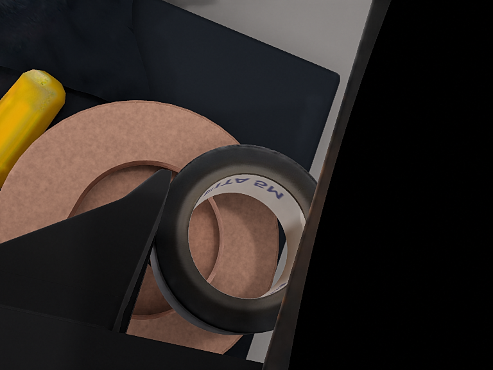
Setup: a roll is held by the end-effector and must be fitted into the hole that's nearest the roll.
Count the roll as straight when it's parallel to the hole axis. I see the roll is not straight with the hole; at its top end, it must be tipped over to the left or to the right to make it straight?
It must be tipped to the left.
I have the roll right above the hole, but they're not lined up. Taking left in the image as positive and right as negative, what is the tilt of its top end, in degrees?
-2°
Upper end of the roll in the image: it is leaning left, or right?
right
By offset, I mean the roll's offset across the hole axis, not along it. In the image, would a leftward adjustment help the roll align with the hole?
Yes
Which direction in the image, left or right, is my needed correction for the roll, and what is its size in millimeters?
Left, 25 mm
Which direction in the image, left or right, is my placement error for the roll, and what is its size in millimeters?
Right, 25 mm
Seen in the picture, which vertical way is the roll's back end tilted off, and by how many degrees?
Up, 9°
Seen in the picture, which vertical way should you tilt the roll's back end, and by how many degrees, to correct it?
Down, 9°
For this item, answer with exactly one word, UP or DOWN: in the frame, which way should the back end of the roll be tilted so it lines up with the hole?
DOWN
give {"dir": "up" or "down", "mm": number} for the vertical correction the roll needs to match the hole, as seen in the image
{"dir": "up", "mm": 2}
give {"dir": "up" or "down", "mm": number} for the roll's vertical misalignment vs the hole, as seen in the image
{"dir": "down", "mm": 2}
